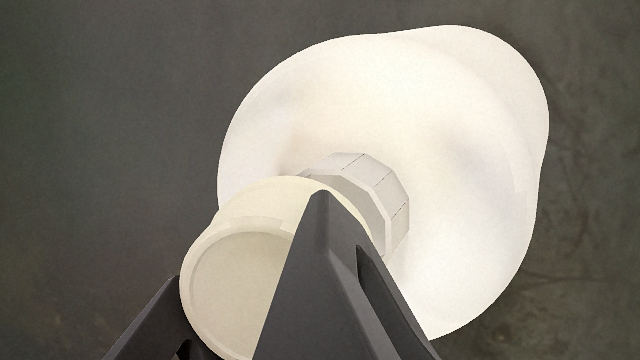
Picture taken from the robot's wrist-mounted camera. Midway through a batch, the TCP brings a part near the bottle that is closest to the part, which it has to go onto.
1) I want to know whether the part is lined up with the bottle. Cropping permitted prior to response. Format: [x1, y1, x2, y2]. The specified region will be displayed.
[160, 30, 480, 350]
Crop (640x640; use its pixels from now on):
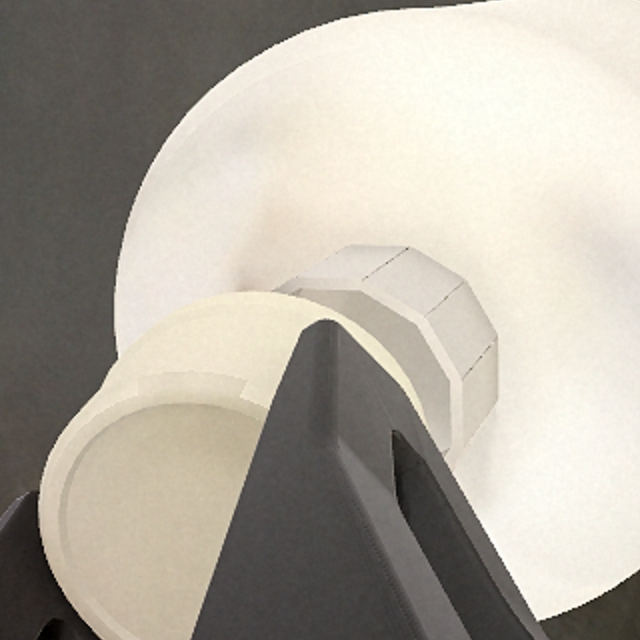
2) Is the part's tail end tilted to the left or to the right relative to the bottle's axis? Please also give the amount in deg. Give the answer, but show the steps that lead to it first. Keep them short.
Leading end at [264, 446]
20 mm back along its center line: [217, 520]
If it were straight, that would be at [197, 506]
The difference has a component of 19.8 px to the right
At about 8.73 px/mm, that's 19.8 / 8.73 = 2.3 mm
Its tail end leans asin(2.3 / 20) = 7° that way, so its leading end points to the left
Final answer: 7° right
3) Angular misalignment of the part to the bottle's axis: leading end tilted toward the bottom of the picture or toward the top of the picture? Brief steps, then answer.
Leading end at [264, 446]
20 mm back along its center line: [217, 520]
If it were straight, that would be at [197, 506]
The difference has a component of 11.8 px toward the bottom of the picture
At about 8.81 px/mm, that's 11.8 / 8.81 = 1.3 mm
Its tail end leans asin(1.3 / 20) = 4° that way, so its leading end points toward the top of the picture
Final answer: up
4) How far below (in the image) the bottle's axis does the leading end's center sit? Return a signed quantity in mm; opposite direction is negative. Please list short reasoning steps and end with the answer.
Leading end at [264, 446], bottle at [333, 406]
Gap along the axis ≈ 3.3 mm
Pushed straight on, it lands at [274, 438]
Its miss has a component of 37.8 px toward the bottom of the picture
Scale that way ≈ 7.87 px/mm
Offset = 37.8 / 7.87 = 4.8 mm
Final answer: 4.8
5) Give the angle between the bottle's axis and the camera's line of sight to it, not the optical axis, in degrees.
25
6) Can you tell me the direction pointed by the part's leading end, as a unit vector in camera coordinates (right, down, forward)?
[0.21, -0.29, 0.93]
